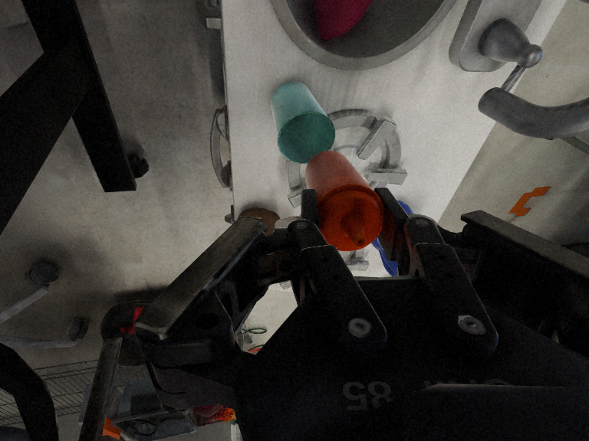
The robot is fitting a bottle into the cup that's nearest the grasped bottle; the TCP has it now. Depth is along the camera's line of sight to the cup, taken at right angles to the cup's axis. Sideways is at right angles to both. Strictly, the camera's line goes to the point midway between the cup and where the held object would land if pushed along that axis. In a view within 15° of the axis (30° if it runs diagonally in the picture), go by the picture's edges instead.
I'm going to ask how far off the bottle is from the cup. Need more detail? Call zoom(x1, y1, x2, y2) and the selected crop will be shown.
zoom(200, 30, 510, 340)
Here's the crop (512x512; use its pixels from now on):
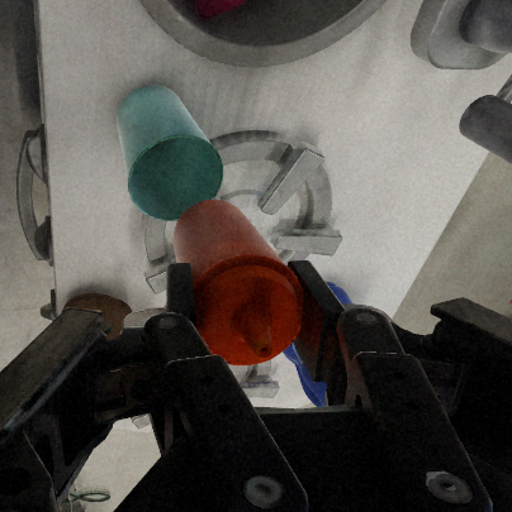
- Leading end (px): x=211, y=237
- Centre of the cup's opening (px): x=176, y=181
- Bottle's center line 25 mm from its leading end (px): x=219, y=254
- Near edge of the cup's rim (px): x=159, y=142
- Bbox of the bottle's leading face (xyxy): [172, 198, 249, 273]
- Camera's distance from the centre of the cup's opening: 26.3 cm
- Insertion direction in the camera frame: [-0.19, -0.71, 0.68]
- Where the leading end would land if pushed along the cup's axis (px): x=188, y=186
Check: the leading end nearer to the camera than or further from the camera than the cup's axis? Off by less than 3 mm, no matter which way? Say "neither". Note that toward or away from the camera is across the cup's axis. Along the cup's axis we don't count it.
Further
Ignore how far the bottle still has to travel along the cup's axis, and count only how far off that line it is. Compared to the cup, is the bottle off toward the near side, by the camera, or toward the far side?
Toward the far side, 5.7 mm.
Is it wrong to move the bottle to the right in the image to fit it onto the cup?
Yes
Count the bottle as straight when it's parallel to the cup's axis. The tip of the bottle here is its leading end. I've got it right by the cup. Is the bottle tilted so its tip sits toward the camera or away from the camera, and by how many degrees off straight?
Tip away from the camera, 24°
